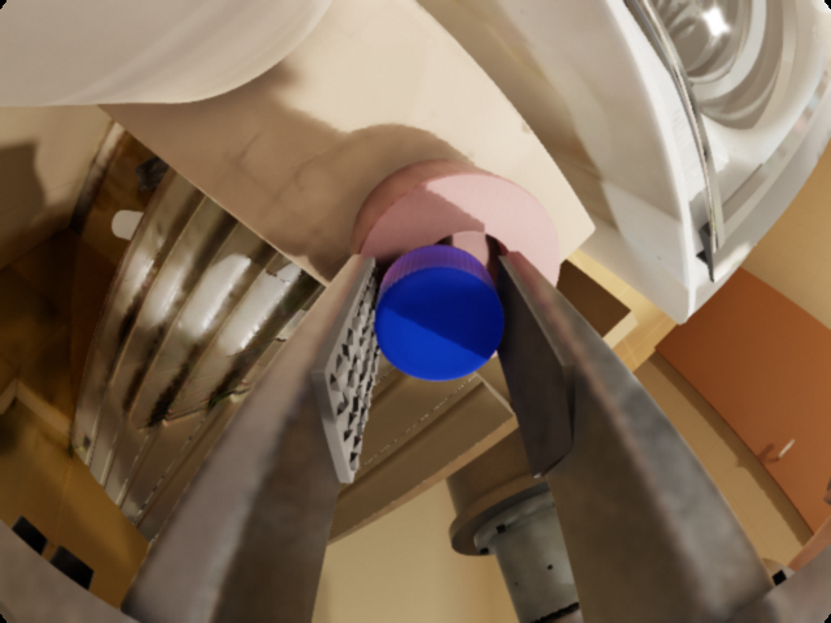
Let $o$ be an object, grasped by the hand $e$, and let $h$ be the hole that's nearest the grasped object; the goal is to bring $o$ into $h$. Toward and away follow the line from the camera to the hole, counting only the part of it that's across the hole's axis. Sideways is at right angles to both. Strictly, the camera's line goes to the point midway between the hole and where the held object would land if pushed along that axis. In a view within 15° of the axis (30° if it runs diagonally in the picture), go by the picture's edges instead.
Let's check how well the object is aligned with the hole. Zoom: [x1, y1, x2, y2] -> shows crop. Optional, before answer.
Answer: [290, 110, 600, 420]
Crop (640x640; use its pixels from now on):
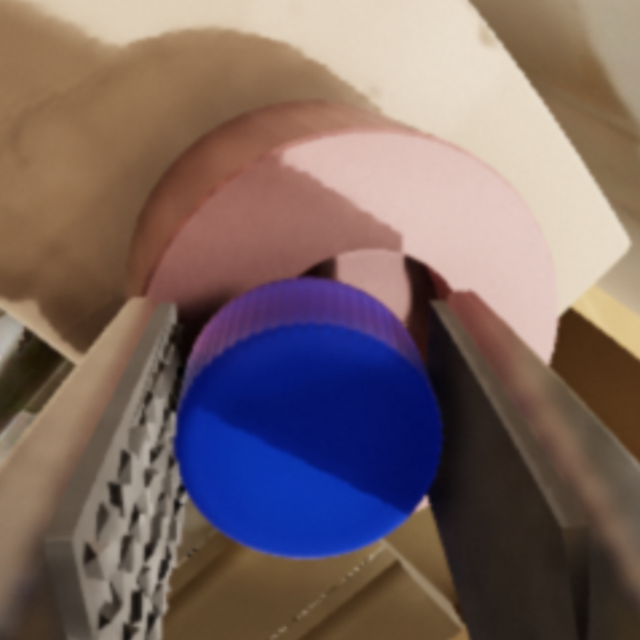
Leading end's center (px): (304, 390)
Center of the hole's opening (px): (362, 357)
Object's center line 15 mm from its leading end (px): (308, 449)
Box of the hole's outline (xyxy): [250, 249, 465, 452]
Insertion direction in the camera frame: [-0.18, -0.50, 0.84]
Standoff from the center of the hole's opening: 6.3 mm
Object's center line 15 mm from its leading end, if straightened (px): (335, 453)
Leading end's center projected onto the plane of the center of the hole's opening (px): (293, 369)
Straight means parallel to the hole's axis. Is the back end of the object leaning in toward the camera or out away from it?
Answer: toward
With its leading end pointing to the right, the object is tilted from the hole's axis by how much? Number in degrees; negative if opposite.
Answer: +9
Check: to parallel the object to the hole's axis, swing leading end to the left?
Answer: Yes
